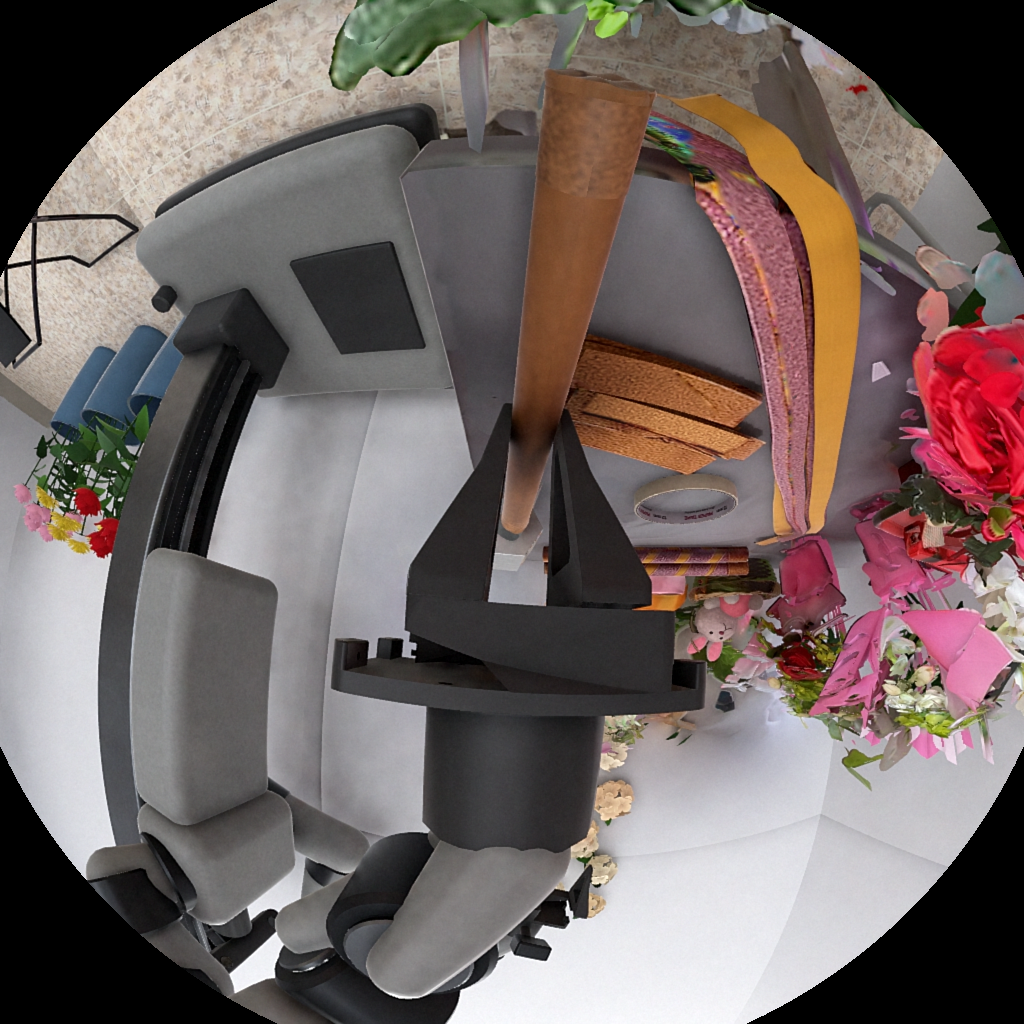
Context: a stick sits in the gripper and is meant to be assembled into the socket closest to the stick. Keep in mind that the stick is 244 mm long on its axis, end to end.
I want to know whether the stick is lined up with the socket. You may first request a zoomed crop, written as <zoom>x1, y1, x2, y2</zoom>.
<zoom>470, 470, 570, 570</zoom>
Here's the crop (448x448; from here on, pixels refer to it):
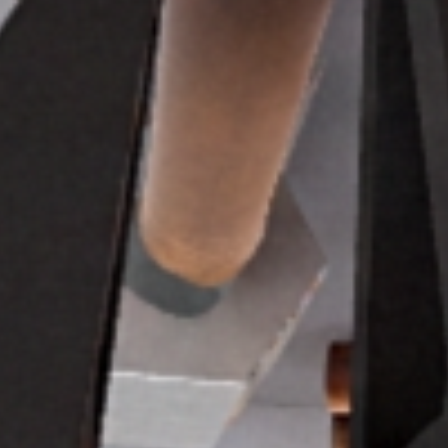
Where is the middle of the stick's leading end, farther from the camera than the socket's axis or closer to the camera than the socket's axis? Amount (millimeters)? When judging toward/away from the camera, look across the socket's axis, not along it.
farther, 4.1 mm
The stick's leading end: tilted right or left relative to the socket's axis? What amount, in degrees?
right, 1 deg
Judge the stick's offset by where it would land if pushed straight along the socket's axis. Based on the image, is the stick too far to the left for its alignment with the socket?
No
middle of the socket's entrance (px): (178, 250)
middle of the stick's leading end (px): (201, 225)
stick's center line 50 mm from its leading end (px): (225, 108)
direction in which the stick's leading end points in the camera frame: [-0.05, 0.31, 0.95]
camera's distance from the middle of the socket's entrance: 26.5 cm
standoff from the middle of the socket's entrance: 2.4 mm
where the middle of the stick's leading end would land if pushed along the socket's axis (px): (200, 229)
